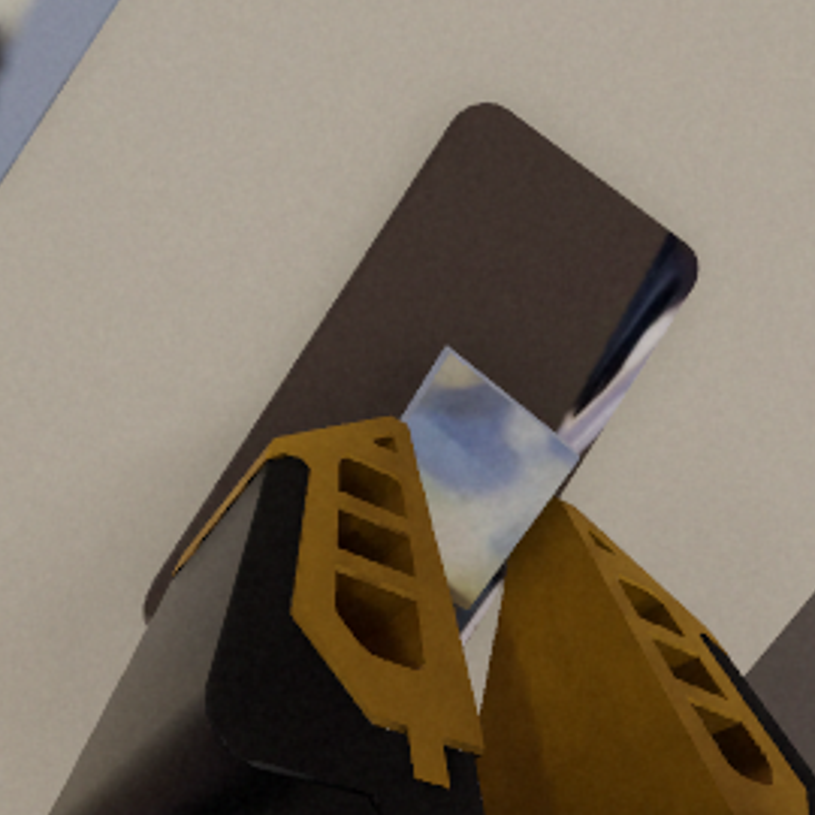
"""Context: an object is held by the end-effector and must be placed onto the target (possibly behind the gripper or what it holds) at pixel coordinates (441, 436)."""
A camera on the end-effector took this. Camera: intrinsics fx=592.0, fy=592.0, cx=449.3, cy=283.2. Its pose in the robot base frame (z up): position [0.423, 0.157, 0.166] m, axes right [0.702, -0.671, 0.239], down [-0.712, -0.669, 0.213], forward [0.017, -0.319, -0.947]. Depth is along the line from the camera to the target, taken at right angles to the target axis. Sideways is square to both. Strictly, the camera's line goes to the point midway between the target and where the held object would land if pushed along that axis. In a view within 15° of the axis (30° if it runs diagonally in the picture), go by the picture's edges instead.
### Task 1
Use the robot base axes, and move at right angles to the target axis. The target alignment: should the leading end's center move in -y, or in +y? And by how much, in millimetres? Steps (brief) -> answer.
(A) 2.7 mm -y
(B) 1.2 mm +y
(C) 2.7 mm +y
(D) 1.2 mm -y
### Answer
Move right ≈ 1.1 mm, along [0.94, -0.35, 0.00]
Move away from the camera ≈ -3.3 mm, along [-0.35, -0.94, 0.00]
y: 1.1 × -0.35 + -3.3 × -0.94 = 2.7 mm
Answer: C
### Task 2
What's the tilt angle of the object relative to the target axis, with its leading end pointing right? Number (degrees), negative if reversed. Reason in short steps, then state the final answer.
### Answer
Leading end at (455, 479)
10 mm back along its center line: (465, 510)
If it were straight, that would be at (468, 507)
The difference has a component of 4.4 px left
At about 5.33 px/mm, that's 4.4 / 5.33 = 0.8 mm
Its tail end leans asin(0.8 / 10) = 5° that way, so its leading end points right
Answer: 5
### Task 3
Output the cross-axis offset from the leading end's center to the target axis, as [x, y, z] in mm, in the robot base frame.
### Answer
[2.2, 2.7, 0.0]
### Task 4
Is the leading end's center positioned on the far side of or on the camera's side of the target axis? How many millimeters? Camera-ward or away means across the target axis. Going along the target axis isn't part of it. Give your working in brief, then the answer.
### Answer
Leading end at (455, 479), target at (441, 436)
Gap along the axis ≈ 12.3 mm
Pushed straight on, it lands at (442, 450)
Its miss has a component of 13.0 px away from the camera
Scale that way ≈ 3.94 px/mm
Offset = 13.0 / 3.94 = 3.3 mm
Answer: far side, 3.3 mm
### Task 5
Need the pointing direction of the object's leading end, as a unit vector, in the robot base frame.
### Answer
[0.09, 0.00, -1.00]
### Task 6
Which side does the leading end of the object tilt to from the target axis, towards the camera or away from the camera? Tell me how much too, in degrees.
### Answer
towards, 2°
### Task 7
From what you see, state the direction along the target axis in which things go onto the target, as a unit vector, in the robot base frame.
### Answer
[0.00, 0.00, -1.00]
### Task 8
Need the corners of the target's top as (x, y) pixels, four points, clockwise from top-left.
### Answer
(467, 76), (718, 263), (419, 720), (128, 631)
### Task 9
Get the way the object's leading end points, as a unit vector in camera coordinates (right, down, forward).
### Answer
[-0.18, -0.28, 0.94]
